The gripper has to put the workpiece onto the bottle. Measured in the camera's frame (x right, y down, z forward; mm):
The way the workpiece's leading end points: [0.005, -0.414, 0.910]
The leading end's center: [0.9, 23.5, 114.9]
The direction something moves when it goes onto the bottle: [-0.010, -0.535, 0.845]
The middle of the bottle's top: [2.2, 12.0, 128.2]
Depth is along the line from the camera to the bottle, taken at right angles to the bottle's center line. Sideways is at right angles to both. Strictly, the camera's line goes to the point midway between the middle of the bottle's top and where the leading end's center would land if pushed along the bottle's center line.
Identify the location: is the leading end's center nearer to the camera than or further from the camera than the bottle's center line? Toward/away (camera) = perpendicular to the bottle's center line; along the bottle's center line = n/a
further
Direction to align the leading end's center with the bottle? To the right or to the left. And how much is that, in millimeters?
1.7 mm right
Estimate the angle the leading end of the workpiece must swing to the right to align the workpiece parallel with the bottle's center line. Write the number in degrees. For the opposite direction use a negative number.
-1
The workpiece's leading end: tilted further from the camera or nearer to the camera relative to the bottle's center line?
further
